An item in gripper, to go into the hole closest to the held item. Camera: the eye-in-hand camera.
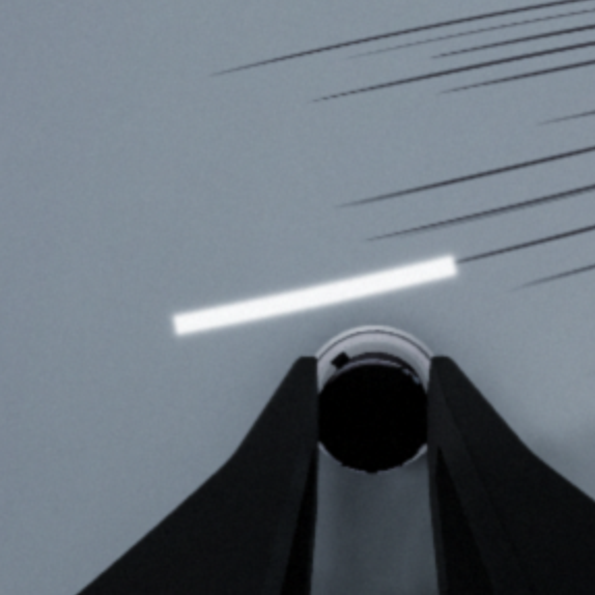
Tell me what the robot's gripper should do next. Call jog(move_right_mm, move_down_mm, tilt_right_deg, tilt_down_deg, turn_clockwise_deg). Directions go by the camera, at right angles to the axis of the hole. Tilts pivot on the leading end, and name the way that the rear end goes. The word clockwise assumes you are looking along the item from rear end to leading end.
jog(0.1, -2.4, -3, -12, 0)
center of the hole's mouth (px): (373, 399)
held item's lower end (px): (372, 414)
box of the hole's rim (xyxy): [314, 341, 432, 457]
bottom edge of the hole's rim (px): (374, 457)
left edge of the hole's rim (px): (314, 399)
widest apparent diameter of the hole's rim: 118 px
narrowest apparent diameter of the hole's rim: 115 px
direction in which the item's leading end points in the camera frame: [0.02, 0.10, 0.99]
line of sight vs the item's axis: 15 degrees
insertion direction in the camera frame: [0.07, 0.30, 0.95]

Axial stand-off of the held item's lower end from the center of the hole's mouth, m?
Unclear when looking along the axis: about 0.0030 to 0.0170 m. A look from the side would settle it.
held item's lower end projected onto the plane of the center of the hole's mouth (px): (373, 411)
